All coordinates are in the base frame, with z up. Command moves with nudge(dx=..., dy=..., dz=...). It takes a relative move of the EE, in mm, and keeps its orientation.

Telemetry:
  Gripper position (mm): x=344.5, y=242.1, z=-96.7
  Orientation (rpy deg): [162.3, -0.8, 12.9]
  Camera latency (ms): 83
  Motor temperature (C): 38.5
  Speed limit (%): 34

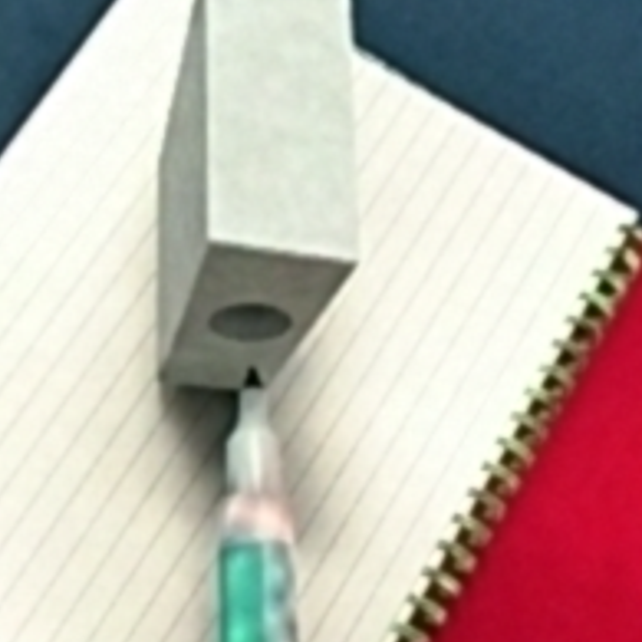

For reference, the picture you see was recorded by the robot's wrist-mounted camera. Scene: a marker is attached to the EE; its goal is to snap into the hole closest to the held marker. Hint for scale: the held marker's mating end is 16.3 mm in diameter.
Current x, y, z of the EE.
x=344.5, y=242.1, z=-96.7
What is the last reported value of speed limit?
34%
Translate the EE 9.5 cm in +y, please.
nudge(dx=0.0, dy=95.0, dz=0.0)
